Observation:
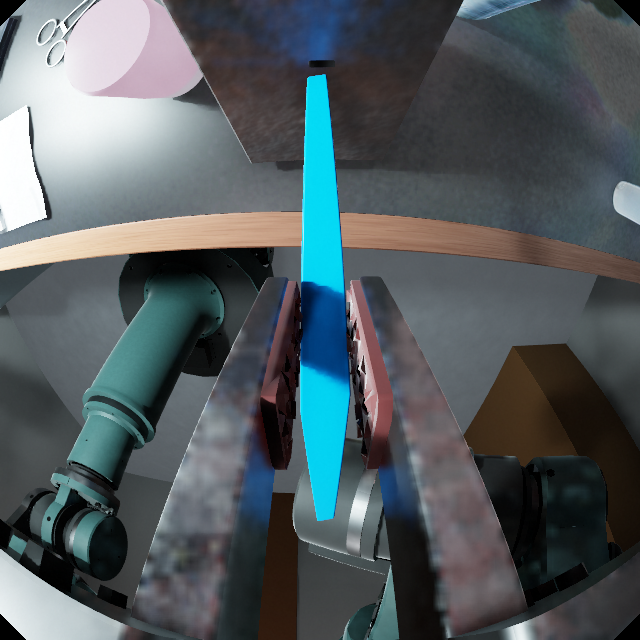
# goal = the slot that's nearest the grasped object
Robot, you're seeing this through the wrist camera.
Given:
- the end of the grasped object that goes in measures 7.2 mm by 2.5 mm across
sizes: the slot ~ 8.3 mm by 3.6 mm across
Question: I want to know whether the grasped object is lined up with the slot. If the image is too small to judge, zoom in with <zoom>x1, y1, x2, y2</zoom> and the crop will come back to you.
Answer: <zoom>260, 30, 390, 160</zoom>
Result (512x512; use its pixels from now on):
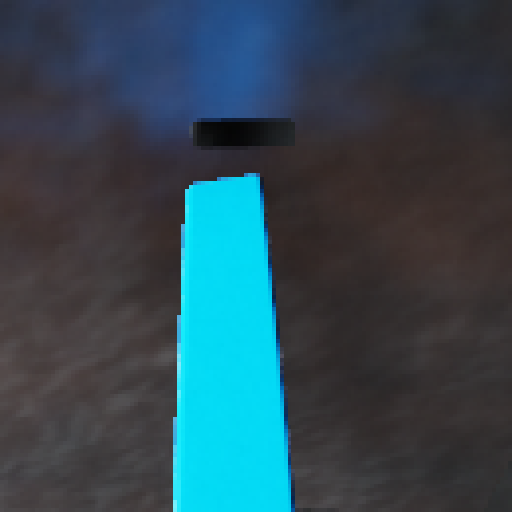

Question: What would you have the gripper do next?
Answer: Tilt the grasped object's back end 2° further from the camera, pivoting on its leading end. Shift the grasped object 1.6 mm to the right and 2.9 mm nearer to the camera. Then slide it straight in.
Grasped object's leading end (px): (225, 183)
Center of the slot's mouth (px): (244, 133)
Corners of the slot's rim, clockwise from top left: (190, 120), (297, 119), (295, 147), (191, 148)
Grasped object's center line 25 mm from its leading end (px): (232, 425)
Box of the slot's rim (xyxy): [190, 119, 297, 148]
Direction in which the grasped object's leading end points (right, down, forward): [-0.02, -1.00, -0.06]
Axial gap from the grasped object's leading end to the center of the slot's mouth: 3.4 mm
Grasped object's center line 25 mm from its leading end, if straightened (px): (231, 432)
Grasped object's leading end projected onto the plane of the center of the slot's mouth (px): (224, 155)
